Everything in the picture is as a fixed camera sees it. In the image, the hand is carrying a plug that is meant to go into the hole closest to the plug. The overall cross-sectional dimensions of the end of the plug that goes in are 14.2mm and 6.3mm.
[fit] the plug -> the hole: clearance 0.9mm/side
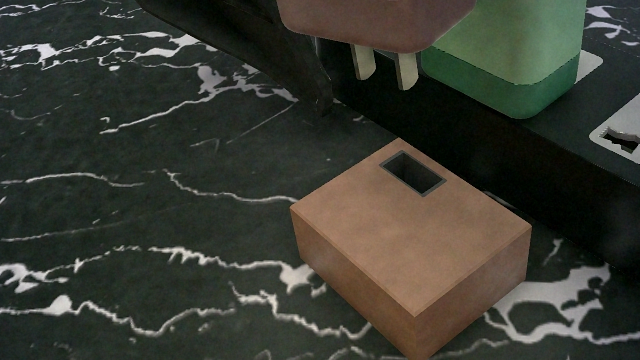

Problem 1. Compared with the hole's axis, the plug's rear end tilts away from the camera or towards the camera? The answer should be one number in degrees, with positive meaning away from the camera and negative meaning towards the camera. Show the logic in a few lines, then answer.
Bottom at (387, 81)
20 mm back along its center line: (374, 4)
If it were straight, that would be at (382, 8)
The difference has a component of 4.8 px away from the camera
At about 2.3 px/mm, that's 4.8 / 2.3 = 2.1 mm
Its rear end leans asin(2.1 / 20) = 6° that way, so its bottom points towards the camera
Final answer: 6
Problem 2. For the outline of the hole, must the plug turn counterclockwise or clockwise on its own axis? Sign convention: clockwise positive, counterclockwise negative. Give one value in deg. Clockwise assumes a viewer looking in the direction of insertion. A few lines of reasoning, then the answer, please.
Across its bottom, its midline runs from (364, 76) to (411, 87)
Matched to the hole, that would run from (368, 73) to (407, 90)
So it's rolled about 12° counterclockwise
Final answer: 12
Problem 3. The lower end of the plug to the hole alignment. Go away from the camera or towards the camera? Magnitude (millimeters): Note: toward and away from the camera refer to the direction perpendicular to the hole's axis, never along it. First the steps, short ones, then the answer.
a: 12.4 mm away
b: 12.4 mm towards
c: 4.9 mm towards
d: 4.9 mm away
Bottom at (387, 81), hole at (412, 172)
Gap along the axis ≈ 35.1 mm
Pushed straight in, it lands at (394, 185)
Its miss has a component of 12.1 px towards the camera
Scale that way ≈ 2.49 px/mm
Offset = 12.1 / 2.49 = 4.9 mm
Final answer: d
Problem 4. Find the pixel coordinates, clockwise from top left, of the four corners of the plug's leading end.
(356, 82), (372, 70), (419, 80), (404, 93)
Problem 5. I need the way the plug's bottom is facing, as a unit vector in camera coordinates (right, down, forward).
[0.20, 0.78, 0.59]
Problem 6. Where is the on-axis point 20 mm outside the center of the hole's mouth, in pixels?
(409, 116)
